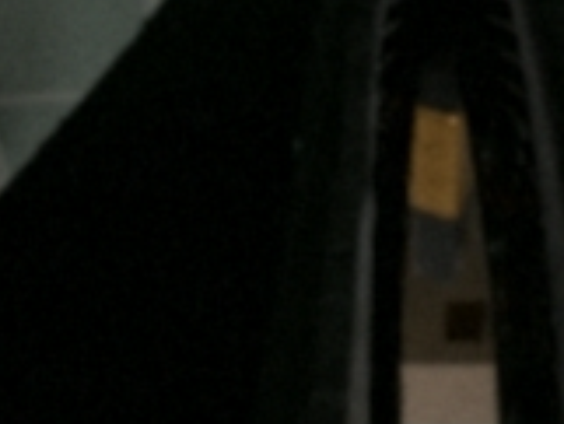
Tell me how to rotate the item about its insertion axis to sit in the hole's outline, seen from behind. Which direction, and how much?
Counterclockwise, 21 degrees
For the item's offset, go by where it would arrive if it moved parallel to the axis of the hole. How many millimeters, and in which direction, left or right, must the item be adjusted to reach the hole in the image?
3.8 mm, right
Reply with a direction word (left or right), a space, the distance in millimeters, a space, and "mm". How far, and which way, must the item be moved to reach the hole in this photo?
right 3.8 mm
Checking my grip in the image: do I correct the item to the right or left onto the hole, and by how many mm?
Right, 3.8 mm
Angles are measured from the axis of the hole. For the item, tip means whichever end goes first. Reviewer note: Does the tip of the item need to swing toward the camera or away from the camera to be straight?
The tip needs to swing 2° toward the camera.
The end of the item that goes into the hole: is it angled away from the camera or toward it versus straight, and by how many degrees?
Away from the camera, 2°
